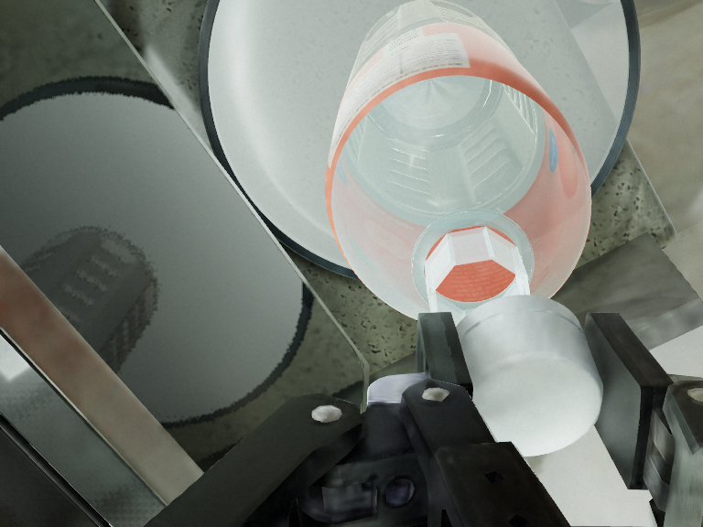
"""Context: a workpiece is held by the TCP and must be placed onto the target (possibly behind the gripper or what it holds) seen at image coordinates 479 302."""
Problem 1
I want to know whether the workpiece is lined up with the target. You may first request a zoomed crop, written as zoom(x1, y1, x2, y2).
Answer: zoom(360, 200, 650, 490)
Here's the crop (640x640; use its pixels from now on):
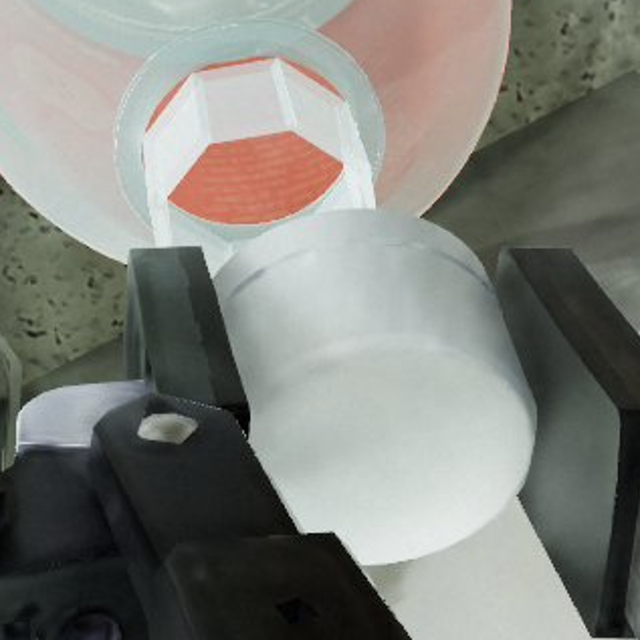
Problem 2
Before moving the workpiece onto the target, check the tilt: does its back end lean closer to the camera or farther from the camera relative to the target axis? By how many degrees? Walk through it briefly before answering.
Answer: If it were straight, the workpiece would be seen about 32° from end-on
It's seen about 42° from end-on
Its back end leans 42 - 32 = 10° farther from the camera, so its leading end points closer to the camera
So: farther, 10°
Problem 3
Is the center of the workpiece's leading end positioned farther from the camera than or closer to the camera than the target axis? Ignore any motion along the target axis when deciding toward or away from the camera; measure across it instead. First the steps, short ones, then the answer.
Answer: Leading end at [342, 325], target at [263, 224]
Gap along the axis ≈ 10.3 mm
Pushed straight on, it lands at [329, 276]
Its miss has a component of 64.8 px farther from the camera
Scale that way ≈ 7.99 px/mm
Offset = 64.8 / 7.99 = 8.1 mm
So: farther
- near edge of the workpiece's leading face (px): [317, 210]
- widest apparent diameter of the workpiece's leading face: 302 px
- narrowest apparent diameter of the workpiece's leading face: 223 px
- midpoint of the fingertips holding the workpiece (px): [341, 333]
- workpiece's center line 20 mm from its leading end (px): [379, 463]
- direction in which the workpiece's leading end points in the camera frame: [0.01, -0.56, 0.83]
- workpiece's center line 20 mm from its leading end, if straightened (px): [372, 436]
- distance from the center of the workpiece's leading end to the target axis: 9.9 mm
